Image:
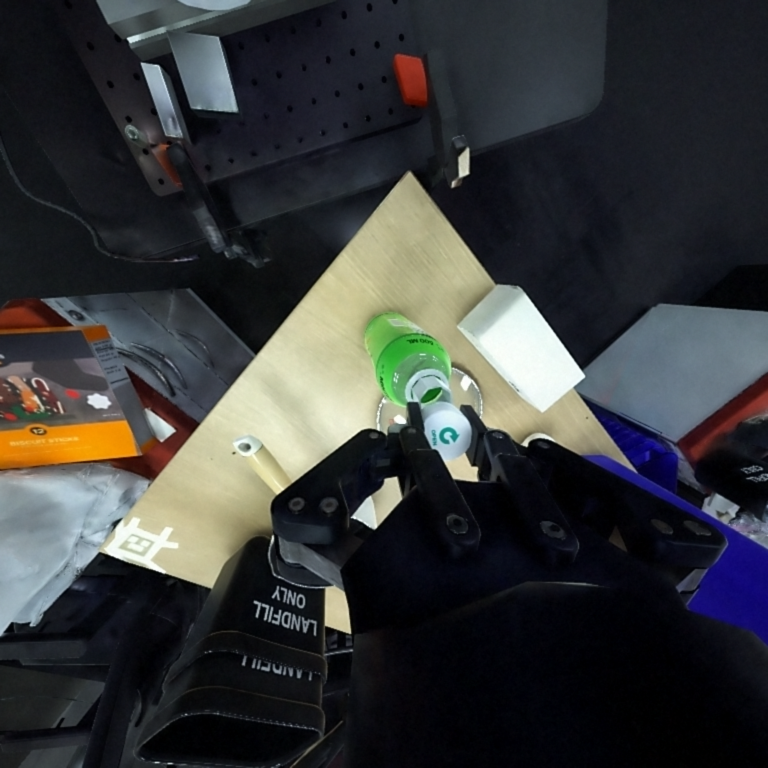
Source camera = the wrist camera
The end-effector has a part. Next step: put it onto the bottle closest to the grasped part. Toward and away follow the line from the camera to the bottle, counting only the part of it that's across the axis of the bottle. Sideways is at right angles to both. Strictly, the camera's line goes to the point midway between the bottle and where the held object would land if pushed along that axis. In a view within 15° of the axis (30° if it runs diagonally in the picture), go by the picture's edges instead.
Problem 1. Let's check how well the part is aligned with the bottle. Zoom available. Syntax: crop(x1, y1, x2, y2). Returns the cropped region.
crop(390, 350, 500, 460)
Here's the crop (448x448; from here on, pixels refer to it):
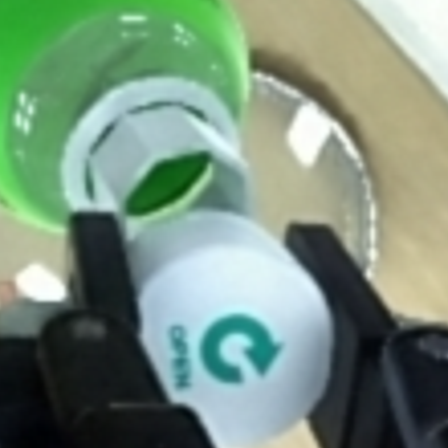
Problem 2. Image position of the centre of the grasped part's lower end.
(200, 303)
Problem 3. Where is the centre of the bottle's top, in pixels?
(187, 211)
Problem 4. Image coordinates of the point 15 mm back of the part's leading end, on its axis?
(220, 335)
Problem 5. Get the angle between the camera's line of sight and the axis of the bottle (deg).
33 deg
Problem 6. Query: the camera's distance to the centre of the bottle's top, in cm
17.4 cm
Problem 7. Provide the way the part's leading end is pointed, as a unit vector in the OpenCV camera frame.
[0.03, -0.15, 0.99]
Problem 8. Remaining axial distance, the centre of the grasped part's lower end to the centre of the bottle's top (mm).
13 mm
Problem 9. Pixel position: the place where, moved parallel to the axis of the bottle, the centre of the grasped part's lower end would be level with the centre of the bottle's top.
(174, 262)
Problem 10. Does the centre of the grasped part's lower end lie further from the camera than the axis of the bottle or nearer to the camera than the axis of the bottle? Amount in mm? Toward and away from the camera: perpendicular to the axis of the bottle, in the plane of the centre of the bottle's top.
Further, 7 mm
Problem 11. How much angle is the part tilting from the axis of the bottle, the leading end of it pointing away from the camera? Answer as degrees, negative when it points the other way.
17
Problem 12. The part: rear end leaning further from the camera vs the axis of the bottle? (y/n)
No
